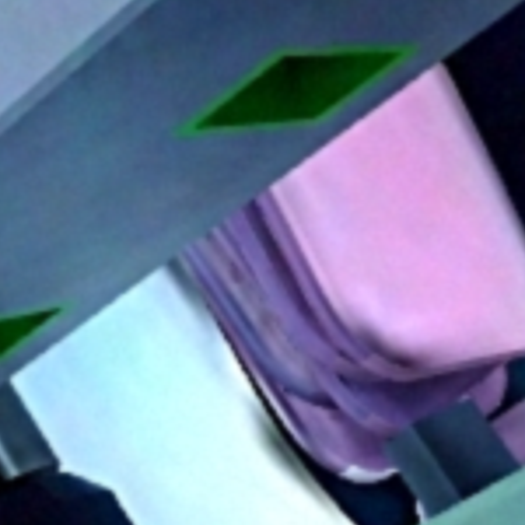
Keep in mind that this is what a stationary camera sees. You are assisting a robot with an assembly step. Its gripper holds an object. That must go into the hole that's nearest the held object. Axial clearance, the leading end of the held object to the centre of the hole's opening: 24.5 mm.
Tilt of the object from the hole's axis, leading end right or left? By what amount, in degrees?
Left, 5°
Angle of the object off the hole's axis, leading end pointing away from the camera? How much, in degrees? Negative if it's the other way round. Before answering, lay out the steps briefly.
If it were straight, the object would be seen about 86° from end-on
It's seen about 83° from end-on
Its back end leans 86 - 83 = 3° towards the camera, so its leading end points away from the camera
So: 3
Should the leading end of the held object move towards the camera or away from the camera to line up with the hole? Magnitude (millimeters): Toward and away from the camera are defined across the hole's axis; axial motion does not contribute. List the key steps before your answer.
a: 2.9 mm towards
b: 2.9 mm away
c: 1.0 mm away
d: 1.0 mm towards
Leading end at (427, 421), hole at (300, 89)
Gap along the axis ≈ 24.5 mm
Pushed straight in, it lands at (259, 122)
Its miss has a component of 11.1 px away from the camera
Scale that way ≈ 3.85 px/mm
Offset = 11.1 / 3.85 = 2.9 mm
So: a
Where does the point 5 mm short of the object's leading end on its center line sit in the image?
(464, 475)
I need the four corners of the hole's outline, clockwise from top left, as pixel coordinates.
(191, 129), (283, 56), (404, 52), (315, 118)
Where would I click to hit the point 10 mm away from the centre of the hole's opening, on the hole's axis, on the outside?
(372, 218)
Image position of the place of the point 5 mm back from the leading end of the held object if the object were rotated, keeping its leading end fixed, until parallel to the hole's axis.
(459, 478)
